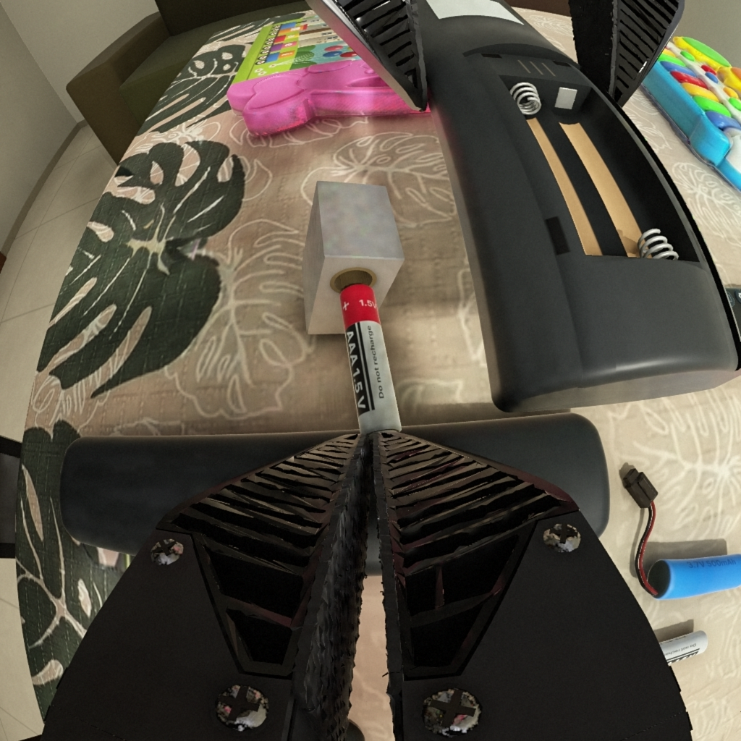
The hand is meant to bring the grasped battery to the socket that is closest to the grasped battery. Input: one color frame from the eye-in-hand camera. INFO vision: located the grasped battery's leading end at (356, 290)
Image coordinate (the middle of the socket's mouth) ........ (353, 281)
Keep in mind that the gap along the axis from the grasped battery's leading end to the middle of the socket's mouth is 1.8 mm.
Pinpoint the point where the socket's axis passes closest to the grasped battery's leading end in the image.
(354, 286)
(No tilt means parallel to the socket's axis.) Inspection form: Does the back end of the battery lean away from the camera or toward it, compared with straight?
The back end leans 4° toward the camera.
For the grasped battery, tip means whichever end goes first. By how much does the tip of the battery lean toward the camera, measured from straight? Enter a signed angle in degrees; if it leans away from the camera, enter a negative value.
-4°
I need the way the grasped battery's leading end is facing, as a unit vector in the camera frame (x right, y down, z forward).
[-0.16, -0.90, 0.41]
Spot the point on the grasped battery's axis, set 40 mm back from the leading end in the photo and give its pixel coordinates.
(378, 418)
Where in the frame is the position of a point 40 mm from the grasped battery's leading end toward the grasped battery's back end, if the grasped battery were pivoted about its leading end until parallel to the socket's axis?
(376, 421)
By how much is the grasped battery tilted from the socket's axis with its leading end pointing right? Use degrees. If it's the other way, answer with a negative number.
-1
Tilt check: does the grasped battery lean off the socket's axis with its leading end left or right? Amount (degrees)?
left, 1°
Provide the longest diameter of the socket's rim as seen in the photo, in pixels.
38 px
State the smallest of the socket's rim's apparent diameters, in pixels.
22 px
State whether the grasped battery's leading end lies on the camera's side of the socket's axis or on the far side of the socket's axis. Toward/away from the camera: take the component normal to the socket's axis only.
far side
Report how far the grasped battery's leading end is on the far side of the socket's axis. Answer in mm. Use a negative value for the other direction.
2.5
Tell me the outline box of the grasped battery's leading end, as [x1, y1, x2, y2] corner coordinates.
[339, 280, 372, 300]
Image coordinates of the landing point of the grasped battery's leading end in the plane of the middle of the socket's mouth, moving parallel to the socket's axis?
(355, 286)
